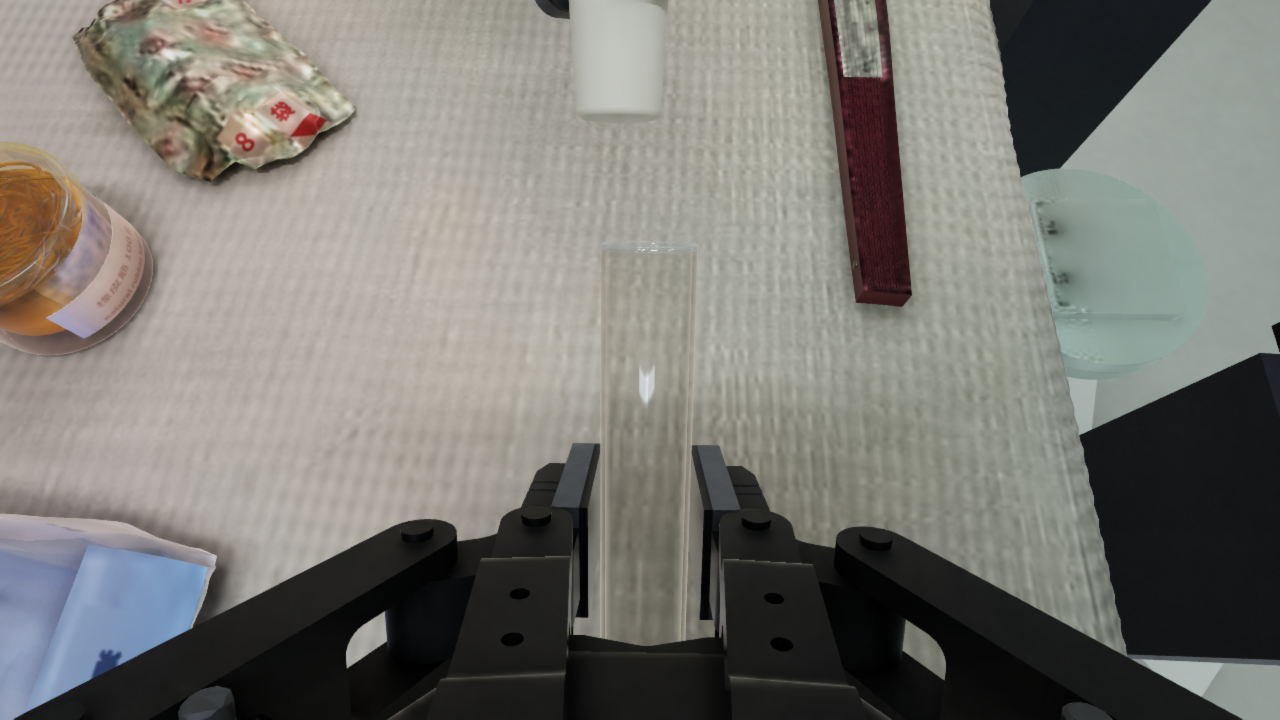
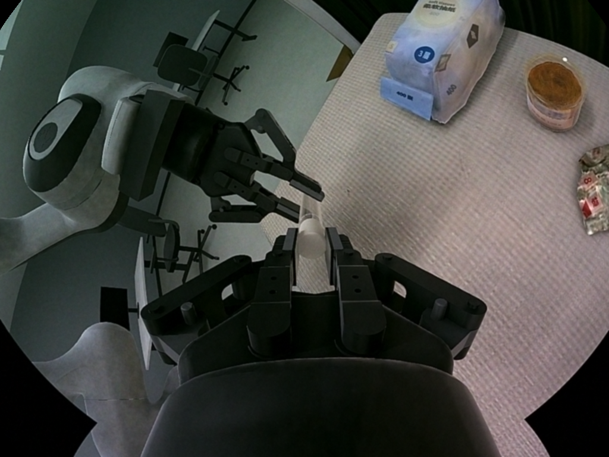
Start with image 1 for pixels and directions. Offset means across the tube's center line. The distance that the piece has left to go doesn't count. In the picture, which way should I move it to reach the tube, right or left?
right
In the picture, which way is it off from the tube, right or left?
left
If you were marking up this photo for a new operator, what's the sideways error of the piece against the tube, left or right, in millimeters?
Left, 6 mm
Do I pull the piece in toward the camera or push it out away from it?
Push it out away from the camera, 3 mm.
